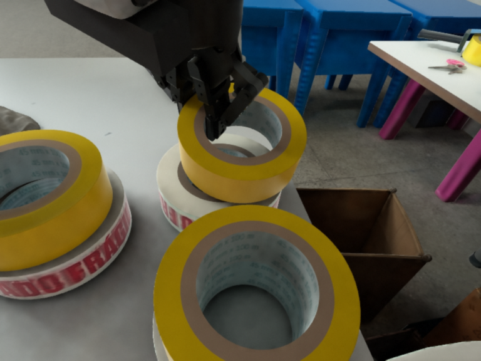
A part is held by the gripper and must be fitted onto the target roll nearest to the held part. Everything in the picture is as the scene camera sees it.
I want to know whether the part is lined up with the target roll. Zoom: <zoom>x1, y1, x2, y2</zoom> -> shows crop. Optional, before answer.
<zoom>110, 90, 380, 360</zoom>
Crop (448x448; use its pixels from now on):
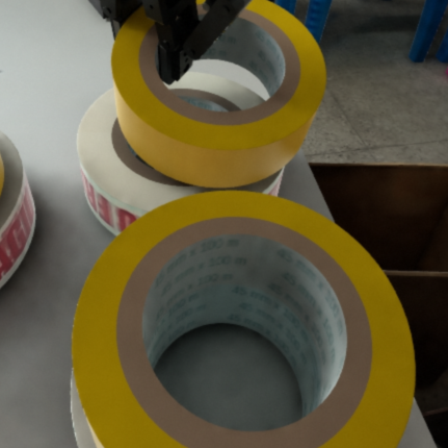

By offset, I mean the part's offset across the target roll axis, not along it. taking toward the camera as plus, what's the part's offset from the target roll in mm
-13 mm

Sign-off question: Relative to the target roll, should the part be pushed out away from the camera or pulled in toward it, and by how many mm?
In toward the camera, 13 mm
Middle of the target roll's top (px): (184, 132)

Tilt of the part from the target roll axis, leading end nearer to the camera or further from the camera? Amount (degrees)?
13° further

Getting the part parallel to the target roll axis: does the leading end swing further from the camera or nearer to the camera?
Nearer

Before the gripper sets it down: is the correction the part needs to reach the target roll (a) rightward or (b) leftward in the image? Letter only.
b
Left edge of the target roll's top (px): (78, 125)

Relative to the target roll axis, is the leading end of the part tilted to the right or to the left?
Left

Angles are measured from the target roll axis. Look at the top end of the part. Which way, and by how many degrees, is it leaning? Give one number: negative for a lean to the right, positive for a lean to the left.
-2°
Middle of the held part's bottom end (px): (214, 102)
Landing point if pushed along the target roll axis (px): (212, 120)
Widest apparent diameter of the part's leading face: 193 px
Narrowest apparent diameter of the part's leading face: 152 px
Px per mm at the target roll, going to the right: 1.5
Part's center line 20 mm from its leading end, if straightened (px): (216, 78)
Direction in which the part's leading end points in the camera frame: [-0.10, 0.54, 0.84]
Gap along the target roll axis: 16 mm
